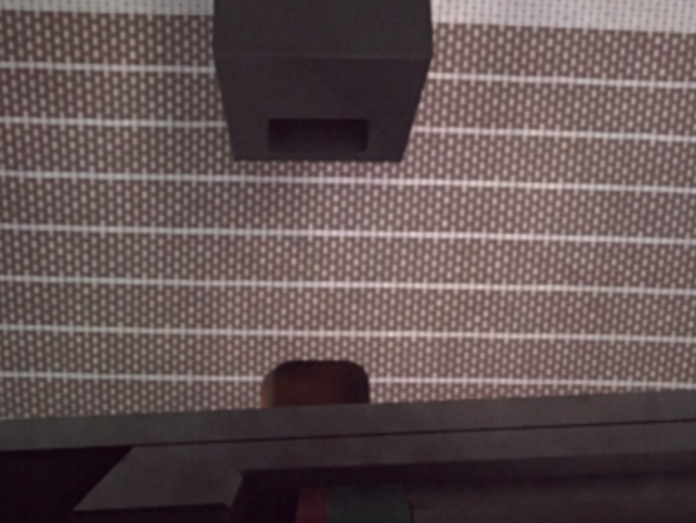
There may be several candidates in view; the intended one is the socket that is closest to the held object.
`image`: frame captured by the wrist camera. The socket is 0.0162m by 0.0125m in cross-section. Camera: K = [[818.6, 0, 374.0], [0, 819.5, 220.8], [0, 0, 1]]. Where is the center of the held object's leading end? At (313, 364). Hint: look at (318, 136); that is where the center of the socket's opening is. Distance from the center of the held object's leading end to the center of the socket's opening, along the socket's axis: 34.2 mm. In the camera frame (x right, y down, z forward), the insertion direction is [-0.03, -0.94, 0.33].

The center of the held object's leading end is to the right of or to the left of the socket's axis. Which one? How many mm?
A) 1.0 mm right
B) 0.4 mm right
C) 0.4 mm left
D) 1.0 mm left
D

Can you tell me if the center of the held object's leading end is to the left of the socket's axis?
yes

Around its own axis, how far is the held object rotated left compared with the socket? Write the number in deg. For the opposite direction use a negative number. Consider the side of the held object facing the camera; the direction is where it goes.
-16

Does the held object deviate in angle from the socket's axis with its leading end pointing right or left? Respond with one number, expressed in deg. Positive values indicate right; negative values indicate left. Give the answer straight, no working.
-1

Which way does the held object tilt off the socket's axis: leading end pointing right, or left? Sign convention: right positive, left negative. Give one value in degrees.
-1

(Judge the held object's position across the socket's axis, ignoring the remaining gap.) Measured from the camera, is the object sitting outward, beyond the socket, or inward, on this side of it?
Outward

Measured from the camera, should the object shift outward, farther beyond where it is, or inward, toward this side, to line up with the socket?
Inward
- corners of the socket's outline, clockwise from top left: (264, 118), (372, 119), (366, 152), (267, 152)
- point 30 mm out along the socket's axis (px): (320, 325)
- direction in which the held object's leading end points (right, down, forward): [-0.05, -0.94, 0.34]
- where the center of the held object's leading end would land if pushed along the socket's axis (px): (311, 157)
